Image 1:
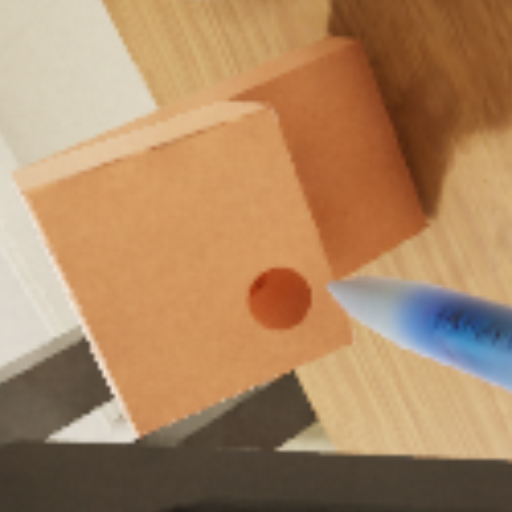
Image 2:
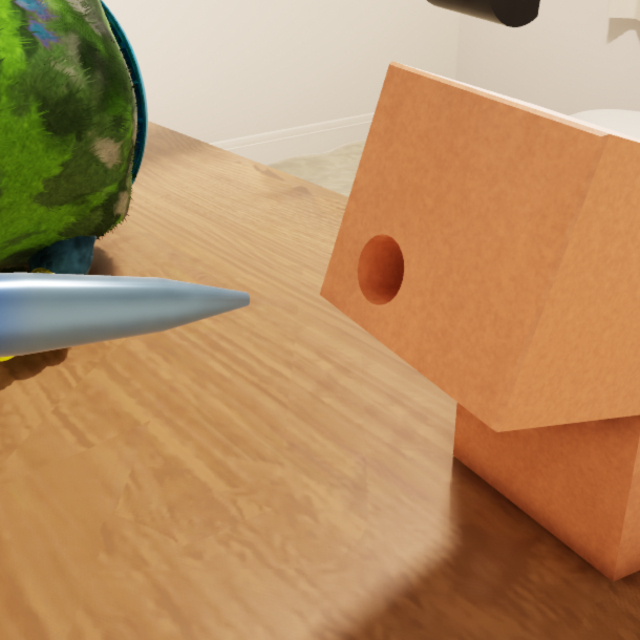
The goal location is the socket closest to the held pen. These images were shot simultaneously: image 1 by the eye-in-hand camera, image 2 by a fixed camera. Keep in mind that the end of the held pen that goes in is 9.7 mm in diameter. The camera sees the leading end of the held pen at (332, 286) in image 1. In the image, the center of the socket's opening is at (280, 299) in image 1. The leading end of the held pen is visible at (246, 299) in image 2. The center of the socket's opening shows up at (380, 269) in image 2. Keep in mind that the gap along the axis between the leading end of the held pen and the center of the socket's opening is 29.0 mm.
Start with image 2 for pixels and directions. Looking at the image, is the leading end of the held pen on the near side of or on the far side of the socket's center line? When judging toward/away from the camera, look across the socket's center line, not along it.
near side
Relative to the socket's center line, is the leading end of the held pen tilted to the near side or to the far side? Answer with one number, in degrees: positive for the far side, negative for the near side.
-2.1
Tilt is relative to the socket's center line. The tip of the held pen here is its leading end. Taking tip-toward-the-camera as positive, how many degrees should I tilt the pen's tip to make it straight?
-2.1 degrees
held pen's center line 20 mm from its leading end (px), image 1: (386, 305)
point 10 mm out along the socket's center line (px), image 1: (294, 309)
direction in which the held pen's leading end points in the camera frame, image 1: [-0.51, -0.20, 0.83]
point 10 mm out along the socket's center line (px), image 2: (333, 266)
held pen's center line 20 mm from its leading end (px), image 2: (106, 308)
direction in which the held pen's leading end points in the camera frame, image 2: [0.78, -0.02, 0.63]
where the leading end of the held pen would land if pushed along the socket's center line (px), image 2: (397, 304)
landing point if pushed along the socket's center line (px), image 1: (284, 259)
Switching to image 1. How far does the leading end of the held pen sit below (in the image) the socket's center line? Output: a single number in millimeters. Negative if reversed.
-7
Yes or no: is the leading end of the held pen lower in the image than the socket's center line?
no
